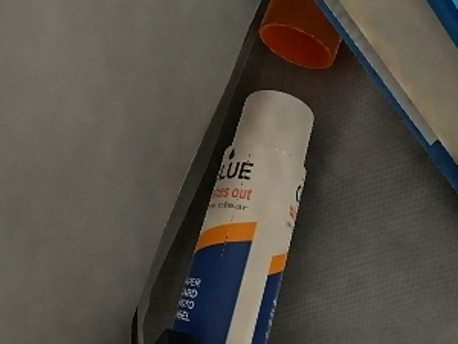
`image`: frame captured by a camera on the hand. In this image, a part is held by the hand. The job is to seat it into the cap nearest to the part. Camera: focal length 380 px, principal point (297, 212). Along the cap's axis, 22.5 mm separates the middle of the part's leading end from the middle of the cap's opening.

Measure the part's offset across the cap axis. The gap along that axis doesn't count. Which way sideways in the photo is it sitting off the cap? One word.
right

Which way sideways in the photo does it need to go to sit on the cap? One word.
left

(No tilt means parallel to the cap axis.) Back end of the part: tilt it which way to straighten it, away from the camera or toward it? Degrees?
Away from the camera, 17°

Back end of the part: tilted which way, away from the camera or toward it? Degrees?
Toward the camera, 17°

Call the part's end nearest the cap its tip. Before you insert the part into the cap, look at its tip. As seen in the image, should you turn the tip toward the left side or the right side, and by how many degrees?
The right side, 5 degrees

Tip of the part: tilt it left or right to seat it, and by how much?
Right by 5°

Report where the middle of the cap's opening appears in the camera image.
(295, 47)

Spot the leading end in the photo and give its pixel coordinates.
(279, 112)

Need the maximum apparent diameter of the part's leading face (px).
71

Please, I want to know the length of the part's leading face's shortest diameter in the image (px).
37

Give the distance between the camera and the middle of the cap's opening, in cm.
13.9 cm

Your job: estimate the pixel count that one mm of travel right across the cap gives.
3.0

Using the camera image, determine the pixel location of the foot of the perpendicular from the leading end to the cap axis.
(272, 110)

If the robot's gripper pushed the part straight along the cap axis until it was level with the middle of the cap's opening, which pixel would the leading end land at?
(303, 50)

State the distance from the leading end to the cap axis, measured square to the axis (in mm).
2.7
